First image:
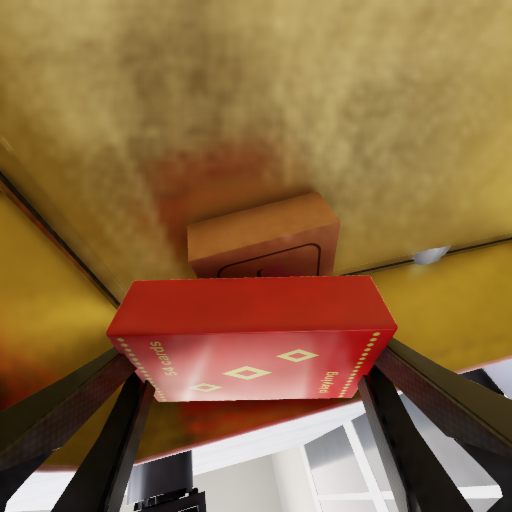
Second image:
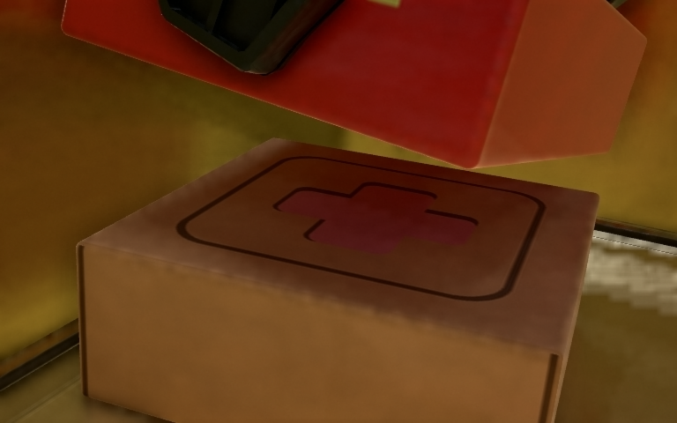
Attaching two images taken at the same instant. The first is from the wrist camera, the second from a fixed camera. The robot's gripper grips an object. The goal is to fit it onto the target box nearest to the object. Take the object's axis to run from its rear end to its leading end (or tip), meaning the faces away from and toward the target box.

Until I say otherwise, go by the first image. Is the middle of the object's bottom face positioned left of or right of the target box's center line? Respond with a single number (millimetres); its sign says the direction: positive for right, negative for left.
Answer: -12.7
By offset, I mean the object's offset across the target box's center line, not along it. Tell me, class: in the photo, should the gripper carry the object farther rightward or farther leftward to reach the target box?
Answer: It should carry it farther rightward.
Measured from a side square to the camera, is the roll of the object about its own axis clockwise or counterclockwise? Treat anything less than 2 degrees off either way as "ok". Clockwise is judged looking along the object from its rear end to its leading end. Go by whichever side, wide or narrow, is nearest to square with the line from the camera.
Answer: ok
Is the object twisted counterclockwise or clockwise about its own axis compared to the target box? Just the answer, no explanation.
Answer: Clockwise
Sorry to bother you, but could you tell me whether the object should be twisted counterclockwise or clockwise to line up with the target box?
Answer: Counterclockwise
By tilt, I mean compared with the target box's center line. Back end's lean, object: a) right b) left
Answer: b
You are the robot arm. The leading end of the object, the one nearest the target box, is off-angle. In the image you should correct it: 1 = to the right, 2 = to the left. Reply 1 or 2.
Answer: 2
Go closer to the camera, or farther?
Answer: Closer.
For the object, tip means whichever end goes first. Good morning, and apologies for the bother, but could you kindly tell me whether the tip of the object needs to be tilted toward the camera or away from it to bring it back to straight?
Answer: Toward
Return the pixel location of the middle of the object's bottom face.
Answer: [253, 320]
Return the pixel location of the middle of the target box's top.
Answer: [273, 286]
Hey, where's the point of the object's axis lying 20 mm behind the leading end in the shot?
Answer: [253, 367]
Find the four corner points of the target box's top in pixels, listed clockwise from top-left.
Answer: [186, 261], [342, 219], [329, 302], [226, 331]
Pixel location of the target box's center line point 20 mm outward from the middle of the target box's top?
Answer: [286, 325]
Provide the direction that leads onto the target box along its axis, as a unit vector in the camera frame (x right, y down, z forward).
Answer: [-0.22, -0.70, 0.68]
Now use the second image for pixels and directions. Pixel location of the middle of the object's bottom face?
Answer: [391, 107]
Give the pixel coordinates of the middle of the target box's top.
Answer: [375, 212]
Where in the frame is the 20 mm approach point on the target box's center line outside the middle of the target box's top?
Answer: [389, 73]
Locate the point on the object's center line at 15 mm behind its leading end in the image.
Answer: [419, 9]
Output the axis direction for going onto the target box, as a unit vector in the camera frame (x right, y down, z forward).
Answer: [-0.08, 0.93, 0.35]
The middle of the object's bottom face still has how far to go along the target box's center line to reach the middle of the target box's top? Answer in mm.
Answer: 12.4 mm
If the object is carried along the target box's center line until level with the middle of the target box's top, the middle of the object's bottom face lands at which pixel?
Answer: [383, 184]
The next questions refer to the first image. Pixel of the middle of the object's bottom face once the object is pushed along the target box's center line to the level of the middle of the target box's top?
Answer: [247, 297]
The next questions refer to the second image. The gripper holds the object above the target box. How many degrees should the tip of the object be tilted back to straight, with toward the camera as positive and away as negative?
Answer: -8°
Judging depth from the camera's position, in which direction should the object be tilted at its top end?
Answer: Toward the camera's position
